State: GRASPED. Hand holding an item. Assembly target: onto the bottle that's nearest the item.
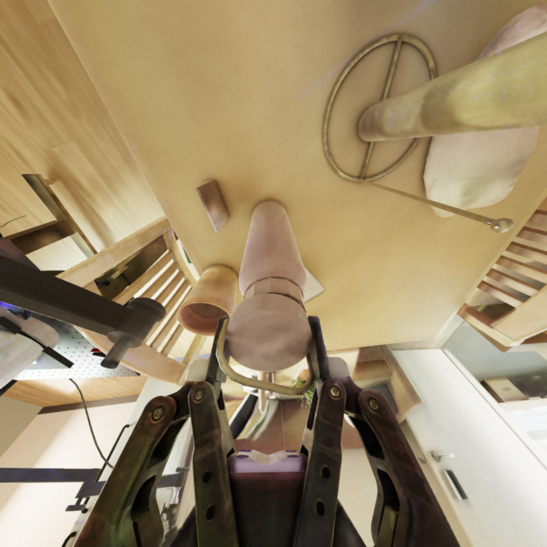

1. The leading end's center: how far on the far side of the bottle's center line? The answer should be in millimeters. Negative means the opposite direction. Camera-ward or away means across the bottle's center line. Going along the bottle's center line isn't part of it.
-2.9
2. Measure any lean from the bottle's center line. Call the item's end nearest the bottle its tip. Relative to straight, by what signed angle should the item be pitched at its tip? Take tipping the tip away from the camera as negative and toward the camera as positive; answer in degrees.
+9°
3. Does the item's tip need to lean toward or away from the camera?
It needs to lean toward the camera.
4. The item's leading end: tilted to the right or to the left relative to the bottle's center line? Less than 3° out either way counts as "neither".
neither
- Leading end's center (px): [268, 325]
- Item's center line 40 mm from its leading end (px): [268, 379]
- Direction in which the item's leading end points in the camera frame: [-0.02, -0.47, 0.88]
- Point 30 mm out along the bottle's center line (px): [275, 350]
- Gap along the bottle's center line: 11.5 mm
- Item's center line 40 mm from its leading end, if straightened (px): [269, 384]
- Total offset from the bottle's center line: 5.4 mm
